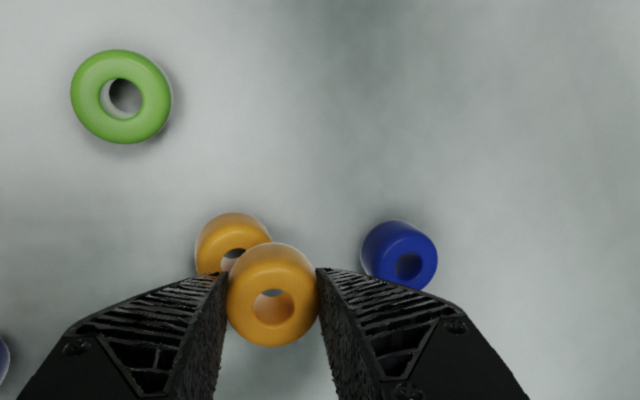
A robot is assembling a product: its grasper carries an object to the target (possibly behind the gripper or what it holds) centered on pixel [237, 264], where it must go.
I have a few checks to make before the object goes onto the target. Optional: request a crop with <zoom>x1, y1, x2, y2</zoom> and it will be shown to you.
<zoom>110, 140, 370, 400</zoom>
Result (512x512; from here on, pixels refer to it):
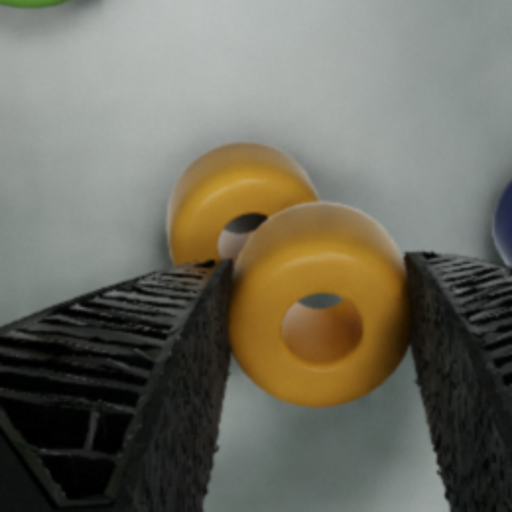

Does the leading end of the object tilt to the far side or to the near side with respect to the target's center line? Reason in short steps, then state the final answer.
Leading end at (319, 275)
10 mm back along its center line: (320, 302)
If it were straight, that would be at (331, 303)
The difference has a component of 3.9 px to the near side
At about 5.69 px/mm, that's 3.9 / 5.69 = 0.7 mm
Its tail end leans asin(0.7 / 10) = 4° that way, so its leading end points to the far side
=> Far side

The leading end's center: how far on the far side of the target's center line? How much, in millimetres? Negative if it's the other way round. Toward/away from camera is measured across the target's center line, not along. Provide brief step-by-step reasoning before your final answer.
Leading end at (319, 275), target at (251, 245)
Gap along the axis ≈ 11.7 mm
Pushed straight on, it lands at (308, 245)
Its miss has a component of 18.8 px to the far side
Scale that way ≈ 5.16 px/mm
Offset = 18.8 / 5.16 = 3.6 mm
=> 3.6

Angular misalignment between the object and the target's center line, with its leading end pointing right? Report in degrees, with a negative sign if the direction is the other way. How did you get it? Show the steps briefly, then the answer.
Leading end at (319, 275)
10 mm back along its center line: (320, 302)
If it were straight, that would be at (331, 303)
The difference has a component of 9.6 px left
At about 6.55 px/mm, that's 9.6 / 6.55 = 1.5 mm
Its tail end leans asin(1.5 / 10) = 9° that way, so its leading end points right
=> 9
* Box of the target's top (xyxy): [174, 175, 325, 312]
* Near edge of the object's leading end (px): (297, 202)
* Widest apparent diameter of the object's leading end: 161 px
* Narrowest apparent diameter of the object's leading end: 147 px
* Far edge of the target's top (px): (273, 308)
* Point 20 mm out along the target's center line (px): (265, 299)
